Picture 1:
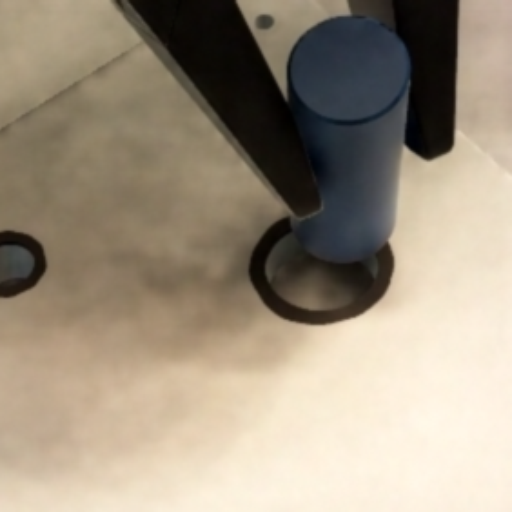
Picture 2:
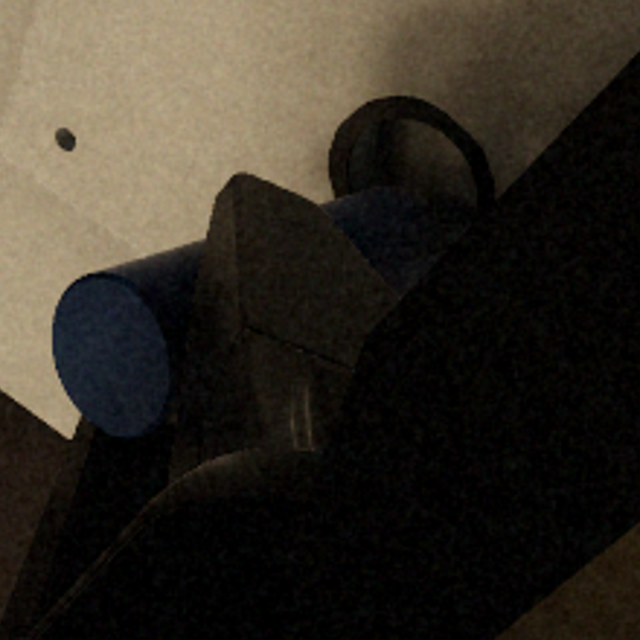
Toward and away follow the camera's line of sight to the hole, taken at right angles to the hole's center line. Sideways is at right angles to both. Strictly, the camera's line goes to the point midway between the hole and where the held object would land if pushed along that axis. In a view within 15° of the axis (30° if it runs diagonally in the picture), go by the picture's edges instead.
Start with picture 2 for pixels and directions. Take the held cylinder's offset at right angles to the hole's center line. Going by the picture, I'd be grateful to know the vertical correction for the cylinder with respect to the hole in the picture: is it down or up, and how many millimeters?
Up, 4.4 mm

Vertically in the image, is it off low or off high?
Low

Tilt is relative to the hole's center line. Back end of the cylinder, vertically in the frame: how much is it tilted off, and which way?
14°, up

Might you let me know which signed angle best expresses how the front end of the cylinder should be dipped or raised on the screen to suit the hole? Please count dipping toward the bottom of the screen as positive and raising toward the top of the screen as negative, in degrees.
-14°

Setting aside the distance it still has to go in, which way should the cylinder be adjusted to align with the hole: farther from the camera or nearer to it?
Nearer

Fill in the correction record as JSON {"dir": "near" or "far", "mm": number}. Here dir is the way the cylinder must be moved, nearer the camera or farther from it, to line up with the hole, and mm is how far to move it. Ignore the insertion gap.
{"dir": "near", "mm": 5.3}

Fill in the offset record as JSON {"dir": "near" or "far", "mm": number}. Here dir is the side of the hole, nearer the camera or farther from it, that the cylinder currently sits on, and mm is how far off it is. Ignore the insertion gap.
{"dir": "far", "mm": 5.3}
